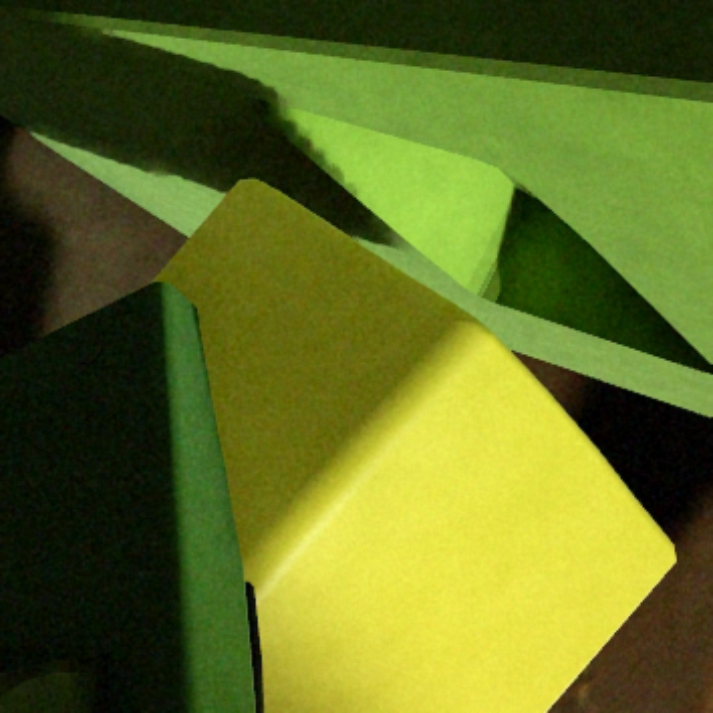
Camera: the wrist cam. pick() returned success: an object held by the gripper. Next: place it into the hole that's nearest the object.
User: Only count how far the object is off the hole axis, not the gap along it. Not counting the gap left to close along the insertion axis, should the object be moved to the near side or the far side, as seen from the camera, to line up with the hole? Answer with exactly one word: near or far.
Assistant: far
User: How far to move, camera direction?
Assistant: 6.3 mm away from the camera.
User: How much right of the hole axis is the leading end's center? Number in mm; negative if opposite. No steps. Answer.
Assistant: 3.1
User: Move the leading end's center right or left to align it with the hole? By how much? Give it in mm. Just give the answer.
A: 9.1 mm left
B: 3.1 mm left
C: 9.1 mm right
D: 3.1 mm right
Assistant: B
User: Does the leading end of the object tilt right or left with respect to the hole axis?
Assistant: right
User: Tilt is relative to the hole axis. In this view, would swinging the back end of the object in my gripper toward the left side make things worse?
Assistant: Yes
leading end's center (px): (474, 365)
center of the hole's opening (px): (486, 241)
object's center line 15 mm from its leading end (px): (335, 532)
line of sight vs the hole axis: 77°
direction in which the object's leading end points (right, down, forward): [0.63, -0.78, -0.04]
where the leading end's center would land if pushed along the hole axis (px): (538, 240)
